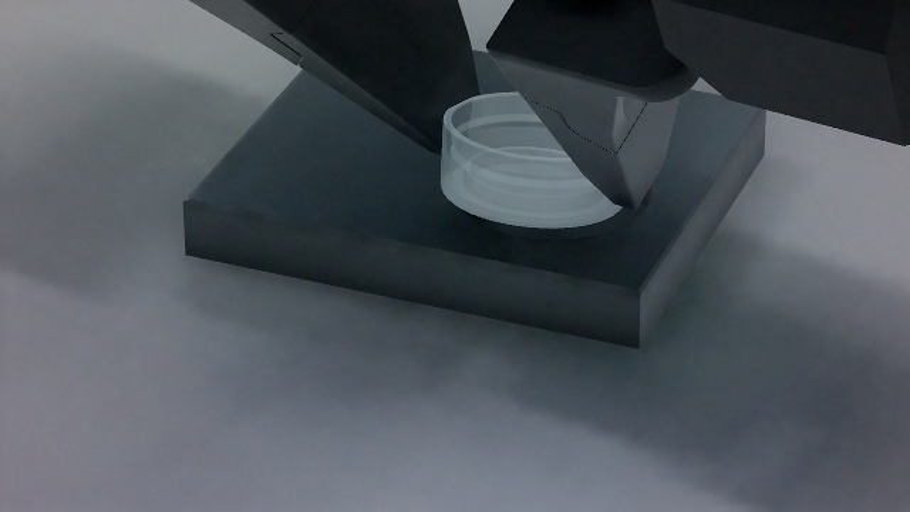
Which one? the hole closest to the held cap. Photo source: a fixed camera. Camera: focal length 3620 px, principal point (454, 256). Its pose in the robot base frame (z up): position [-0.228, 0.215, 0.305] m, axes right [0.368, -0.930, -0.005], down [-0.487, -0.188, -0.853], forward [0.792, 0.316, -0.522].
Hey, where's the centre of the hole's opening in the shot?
(552, 187)
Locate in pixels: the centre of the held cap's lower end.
(532, 194)
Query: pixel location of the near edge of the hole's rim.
(552, 239)
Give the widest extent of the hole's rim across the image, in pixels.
201 px
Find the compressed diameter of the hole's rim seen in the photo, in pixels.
101 px
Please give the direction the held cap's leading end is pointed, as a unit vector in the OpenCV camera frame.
[-0.08, 0.92, 0.38]
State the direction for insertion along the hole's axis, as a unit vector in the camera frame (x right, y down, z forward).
[0.01, 0.85, 0.52]
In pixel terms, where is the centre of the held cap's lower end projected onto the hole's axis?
(552, 167)
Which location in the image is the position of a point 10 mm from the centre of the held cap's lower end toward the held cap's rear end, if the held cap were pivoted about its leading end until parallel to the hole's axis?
(533, 139)
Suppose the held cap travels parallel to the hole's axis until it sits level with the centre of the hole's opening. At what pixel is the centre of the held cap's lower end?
(532, 214)
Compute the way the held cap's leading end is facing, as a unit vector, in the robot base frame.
[-0.18, 0.02, -0.98]
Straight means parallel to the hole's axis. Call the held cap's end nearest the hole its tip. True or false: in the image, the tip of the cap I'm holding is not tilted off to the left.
False
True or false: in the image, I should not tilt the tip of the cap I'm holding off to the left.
True
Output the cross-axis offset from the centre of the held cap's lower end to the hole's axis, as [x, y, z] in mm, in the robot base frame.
[9.1, 0.0, 0.0]
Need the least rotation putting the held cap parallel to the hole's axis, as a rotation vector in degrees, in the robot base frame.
[-1, -10, 0]
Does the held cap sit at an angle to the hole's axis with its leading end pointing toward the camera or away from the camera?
Toward
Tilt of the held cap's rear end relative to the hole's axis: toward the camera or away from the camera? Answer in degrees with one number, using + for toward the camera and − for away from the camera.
-9
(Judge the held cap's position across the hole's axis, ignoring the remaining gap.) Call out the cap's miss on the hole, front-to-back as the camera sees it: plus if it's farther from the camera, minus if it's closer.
-9 mm
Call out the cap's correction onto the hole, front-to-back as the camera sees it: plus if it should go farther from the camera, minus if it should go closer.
+9 mm
